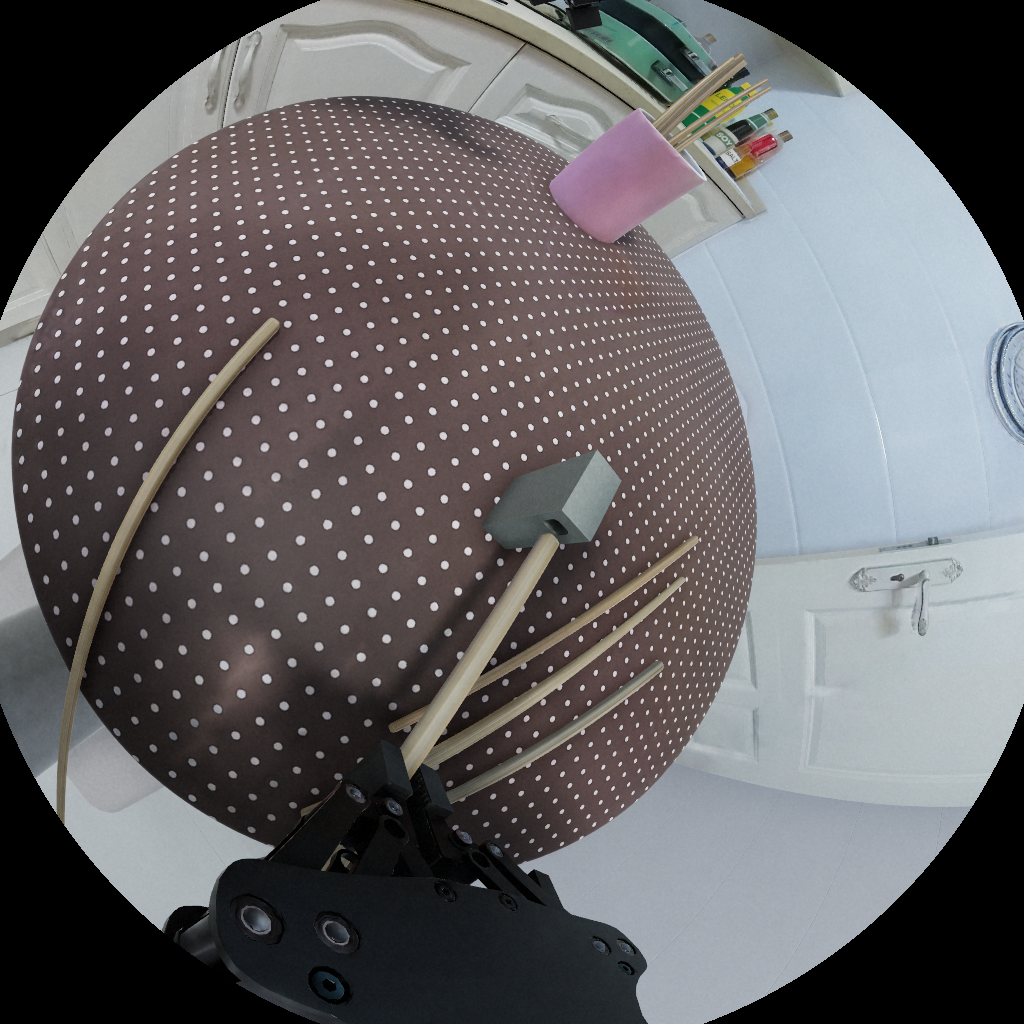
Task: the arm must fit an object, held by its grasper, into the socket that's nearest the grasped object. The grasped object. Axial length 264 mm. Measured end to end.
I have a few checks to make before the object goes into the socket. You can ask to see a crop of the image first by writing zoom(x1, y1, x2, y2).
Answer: zoom(500, 500, 620, 620)
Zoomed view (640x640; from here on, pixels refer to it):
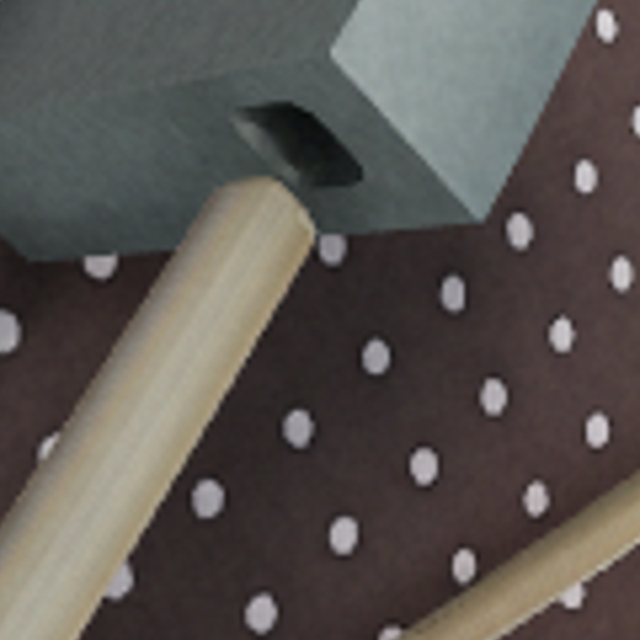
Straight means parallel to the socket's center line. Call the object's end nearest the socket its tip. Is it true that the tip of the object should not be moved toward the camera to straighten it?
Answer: No
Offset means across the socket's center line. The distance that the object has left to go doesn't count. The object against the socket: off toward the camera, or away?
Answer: away
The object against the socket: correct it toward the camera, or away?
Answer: toward the camera
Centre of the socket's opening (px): (297, 146)
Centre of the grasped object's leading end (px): (273, 201)
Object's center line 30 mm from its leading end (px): (54, 556)
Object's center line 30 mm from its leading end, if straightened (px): (46, 573)
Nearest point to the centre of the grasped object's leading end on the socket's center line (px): (278, 178)
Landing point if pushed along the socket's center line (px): (291, 169)
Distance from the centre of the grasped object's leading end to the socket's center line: 3 mm
